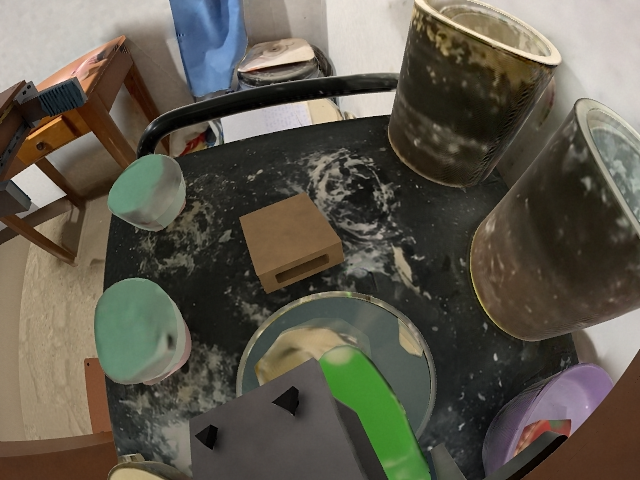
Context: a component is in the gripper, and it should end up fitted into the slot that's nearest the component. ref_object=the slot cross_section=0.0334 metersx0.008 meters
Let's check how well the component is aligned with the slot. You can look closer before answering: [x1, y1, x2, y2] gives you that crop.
[150, 110, 520, 480]
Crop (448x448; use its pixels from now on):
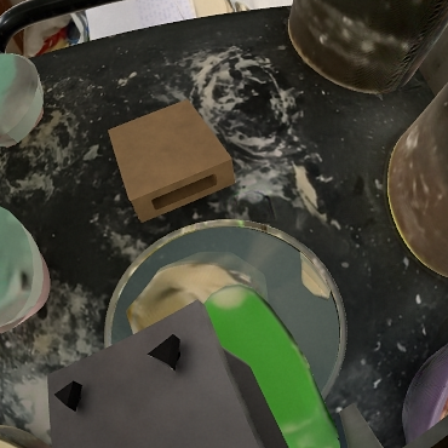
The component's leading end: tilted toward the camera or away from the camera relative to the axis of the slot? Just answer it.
Toward
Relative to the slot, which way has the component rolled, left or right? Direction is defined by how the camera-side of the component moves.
Right
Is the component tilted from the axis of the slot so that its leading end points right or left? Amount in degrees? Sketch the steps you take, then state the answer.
Leading end at (221, 288)
50 mm back along its center line: (285, 402)
If it were straight, that would be at (283, 404)
The difference has a component of 2.3 px right
At about 3.04 px/mm, that's 2.3 / 3.04 = 0.8 mm
Its tail end leans asin(0.8 / 50) = 1° that way, so its leading end points left
Answer: 1 degree left
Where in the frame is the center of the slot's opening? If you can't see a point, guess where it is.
(185, 192)
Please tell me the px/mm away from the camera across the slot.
1.4
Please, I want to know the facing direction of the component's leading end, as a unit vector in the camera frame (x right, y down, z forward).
[-0.42, -0.67, 0.61]
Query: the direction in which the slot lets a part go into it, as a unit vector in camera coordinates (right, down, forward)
[-0.38, -0.58, 0.73]
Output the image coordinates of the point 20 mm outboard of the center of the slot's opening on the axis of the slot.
(200, 221)
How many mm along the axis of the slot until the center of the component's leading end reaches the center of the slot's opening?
53.6 mm
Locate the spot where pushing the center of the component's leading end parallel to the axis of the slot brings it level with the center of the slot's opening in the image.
(176, 196)
